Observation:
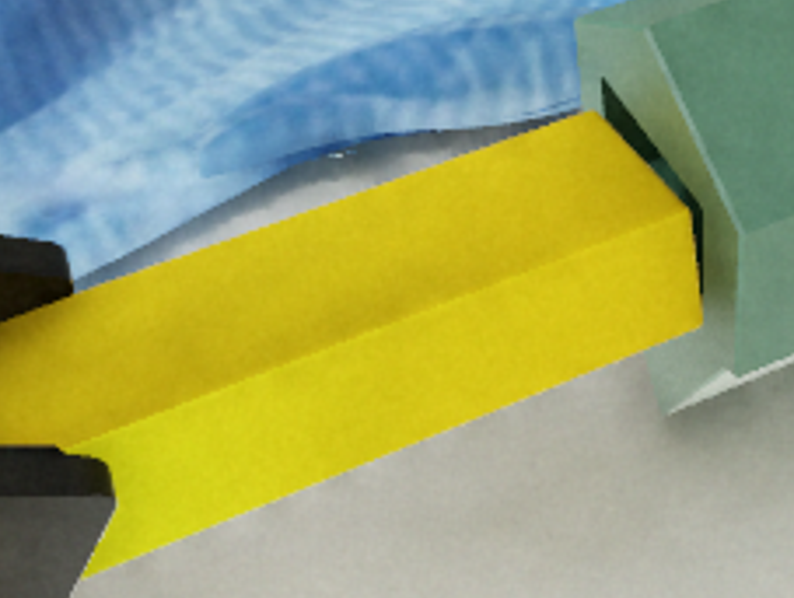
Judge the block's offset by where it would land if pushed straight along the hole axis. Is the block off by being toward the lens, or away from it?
Toward the lens, 3.6 mm.
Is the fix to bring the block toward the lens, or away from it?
Away from the lens, 3.6 mm.
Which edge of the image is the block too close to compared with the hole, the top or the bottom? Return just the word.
bottom
